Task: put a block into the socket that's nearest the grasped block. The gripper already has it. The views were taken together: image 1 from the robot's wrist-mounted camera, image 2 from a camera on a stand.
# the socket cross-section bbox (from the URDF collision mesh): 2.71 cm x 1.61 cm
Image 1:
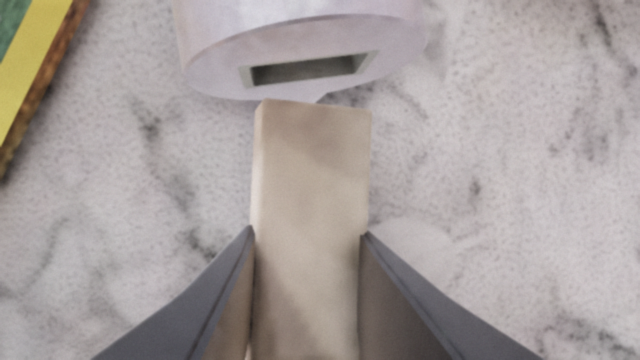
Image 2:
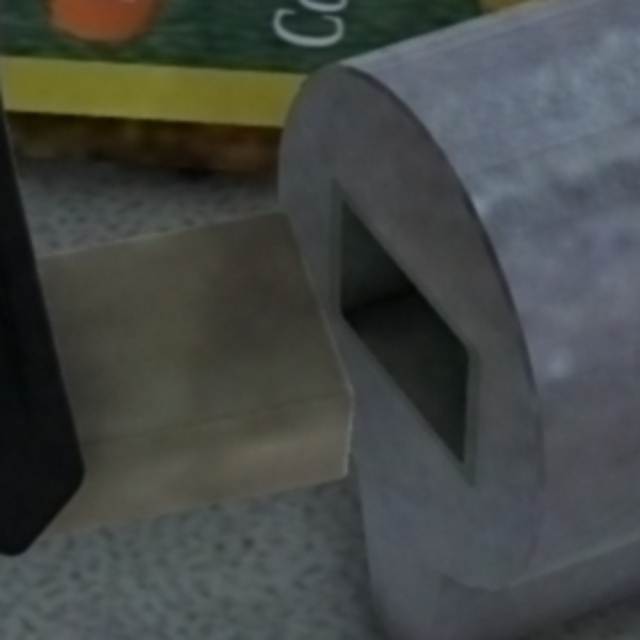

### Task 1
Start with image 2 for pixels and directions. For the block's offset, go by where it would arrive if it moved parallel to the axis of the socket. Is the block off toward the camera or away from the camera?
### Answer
toward the camera

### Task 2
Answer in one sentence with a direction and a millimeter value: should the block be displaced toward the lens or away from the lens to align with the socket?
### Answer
It should be displaced 1.1 mm away from the lens.

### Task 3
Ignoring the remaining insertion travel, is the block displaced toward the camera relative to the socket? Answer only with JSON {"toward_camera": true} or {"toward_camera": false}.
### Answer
{"toward_camera": true}

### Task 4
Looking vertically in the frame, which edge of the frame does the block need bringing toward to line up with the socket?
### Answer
The bottom edge

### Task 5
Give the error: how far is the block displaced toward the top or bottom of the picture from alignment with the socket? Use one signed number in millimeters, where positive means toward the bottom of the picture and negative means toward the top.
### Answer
-1.7 mm

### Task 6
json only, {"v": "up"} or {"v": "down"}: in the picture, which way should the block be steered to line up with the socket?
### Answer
{"v": "down"}

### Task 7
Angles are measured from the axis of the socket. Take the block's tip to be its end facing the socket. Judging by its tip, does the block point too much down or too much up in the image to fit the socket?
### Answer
down

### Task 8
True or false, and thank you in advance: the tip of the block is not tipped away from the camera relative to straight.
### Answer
True
